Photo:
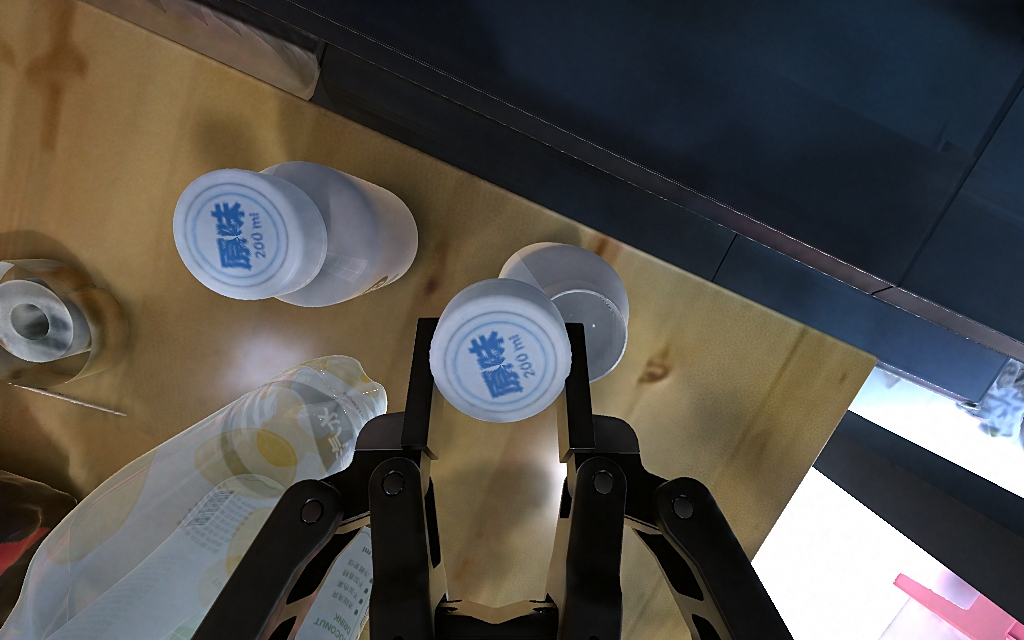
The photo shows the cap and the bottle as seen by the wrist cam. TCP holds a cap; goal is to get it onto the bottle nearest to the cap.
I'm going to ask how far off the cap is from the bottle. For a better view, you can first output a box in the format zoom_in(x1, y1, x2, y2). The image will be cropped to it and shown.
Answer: zoom_in(270, 80, 730, 540)
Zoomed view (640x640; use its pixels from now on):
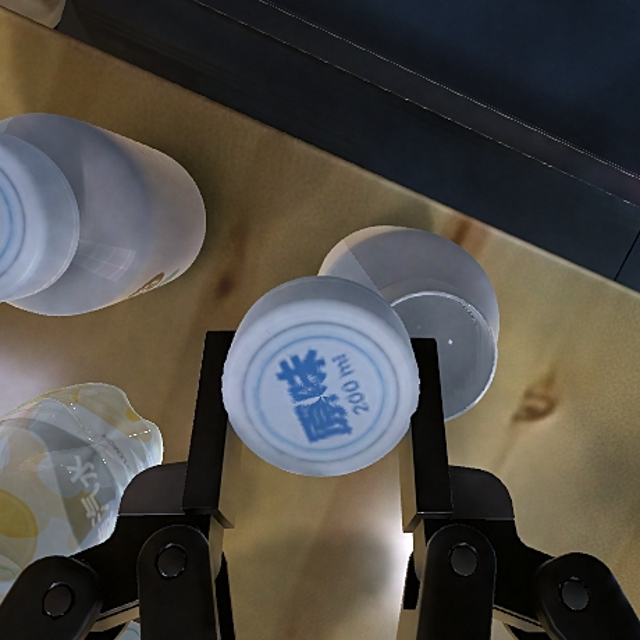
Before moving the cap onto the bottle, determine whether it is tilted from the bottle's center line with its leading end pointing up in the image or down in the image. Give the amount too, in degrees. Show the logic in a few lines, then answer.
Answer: Leading end at (322, 361)
10 mm back along its center line: (321, 380)
If it were straight, that would be at (321, 373)
The difference has a component of 7.1 px down in the image
At about 4.66 px/mm, that's 7.1 / 4.66 = 1.5 mm
Its tail end leans asin(1.5 / 10) = 9° that way, so its leading end points up in the image
So: Up, 9°
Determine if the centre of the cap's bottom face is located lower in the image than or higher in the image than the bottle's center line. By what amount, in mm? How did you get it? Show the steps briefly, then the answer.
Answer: Leading end at (322, 361), bottle at (427, 358)
Gap along the axis ≈ 6.0 mm
Pushed straight on, it lands at (322, 355)
Its miss has a component of 3.5 px up in the image
Scale that way ≈ 4.13 px/mm
Offset = 3.5 / 4.13 = 0.8 mm
So: Higher, 0.8 mm
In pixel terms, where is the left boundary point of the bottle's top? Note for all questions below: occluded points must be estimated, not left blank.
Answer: (356, 358)
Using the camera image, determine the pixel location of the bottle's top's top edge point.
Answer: (429, 287)
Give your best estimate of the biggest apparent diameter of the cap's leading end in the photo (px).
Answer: 178 px
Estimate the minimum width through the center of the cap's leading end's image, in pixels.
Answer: 163 px
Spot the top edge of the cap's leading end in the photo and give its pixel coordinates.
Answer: (321, 274)
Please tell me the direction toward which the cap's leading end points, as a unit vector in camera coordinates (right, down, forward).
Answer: [-0.01, -0.35, 0.94]
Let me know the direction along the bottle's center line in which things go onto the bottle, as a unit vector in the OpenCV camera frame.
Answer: [-0.01, -0.20, 0.98]
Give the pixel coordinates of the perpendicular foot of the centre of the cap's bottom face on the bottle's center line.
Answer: (432, 364)
